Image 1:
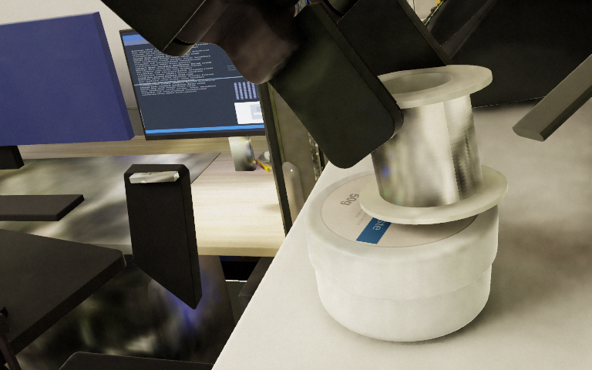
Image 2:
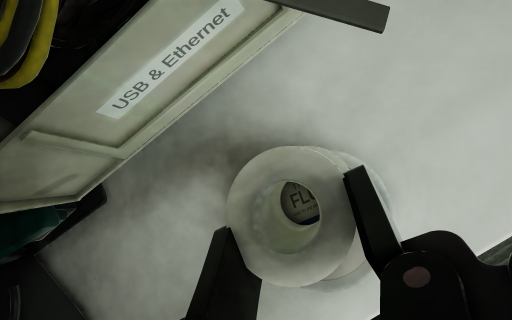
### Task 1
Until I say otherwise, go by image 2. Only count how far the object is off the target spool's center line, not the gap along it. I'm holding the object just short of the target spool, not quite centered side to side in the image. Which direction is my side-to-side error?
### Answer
Leftward.

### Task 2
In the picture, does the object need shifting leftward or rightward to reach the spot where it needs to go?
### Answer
It needs shifting rightward.

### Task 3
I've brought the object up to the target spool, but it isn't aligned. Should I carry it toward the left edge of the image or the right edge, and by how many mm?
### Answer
The right edge, 5.5 mm

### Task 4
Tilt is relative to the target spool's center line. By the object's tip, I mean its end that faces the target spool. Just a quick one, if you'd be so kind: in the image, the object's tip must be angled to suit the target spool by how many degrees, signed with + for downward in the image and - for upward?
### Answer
+7°

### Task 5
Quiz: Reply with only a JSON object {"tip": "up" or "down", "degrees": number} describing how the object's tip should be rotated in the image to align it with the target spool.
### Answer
{"tip": "down", "degrees": 7}

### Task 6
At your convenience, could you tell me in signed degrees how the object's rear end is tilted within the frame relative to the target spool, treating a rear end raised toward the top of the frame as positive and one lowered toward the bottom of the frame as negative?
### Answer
-7°

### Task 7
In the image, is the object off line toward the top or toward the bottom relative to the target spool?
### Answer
Toward the top
